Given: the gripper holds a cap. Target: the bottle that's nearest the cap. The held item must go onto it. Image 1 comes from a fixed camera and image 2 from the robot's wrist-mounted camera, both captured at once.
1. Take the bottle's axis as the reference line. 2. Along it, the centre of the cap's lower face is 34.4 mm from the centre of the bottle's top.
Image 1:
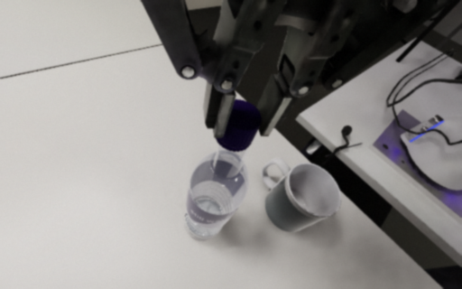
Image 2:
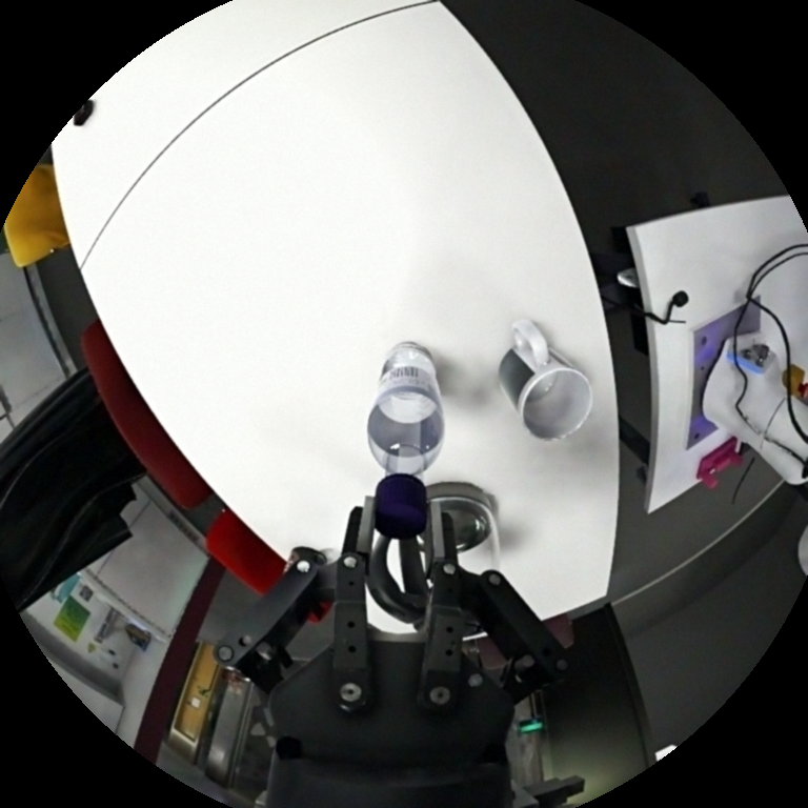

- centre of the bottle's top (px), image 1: (227, 164)
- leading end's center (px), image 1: (233, 136)
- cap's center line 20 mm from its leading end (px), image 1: (240, 118)
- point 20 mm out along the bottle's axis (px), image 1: (232, 152)
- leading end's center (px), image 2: (401, 491)
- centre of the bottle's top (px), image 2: (404, 462)
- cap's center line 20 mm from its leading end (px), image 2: (400, 517)
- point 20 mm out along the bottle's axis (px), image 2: (404, 482)
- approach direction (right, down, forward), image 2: [0.03, -0.46, 0.89]
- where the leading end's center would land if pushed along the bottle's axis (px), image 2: (402, 456)
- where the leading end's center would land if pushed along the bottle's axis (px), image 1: (224, 158)
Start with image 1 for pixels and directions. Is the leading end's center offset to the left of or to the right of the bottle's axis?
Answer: left
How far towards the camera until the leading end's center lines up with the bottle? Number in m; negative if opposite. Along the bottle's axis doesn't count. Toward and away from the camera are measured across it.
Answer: 0.0040
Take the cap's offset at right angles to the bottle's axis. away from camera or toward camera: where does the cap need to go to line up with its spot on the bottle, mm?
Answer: toward camera, 4.0 mm
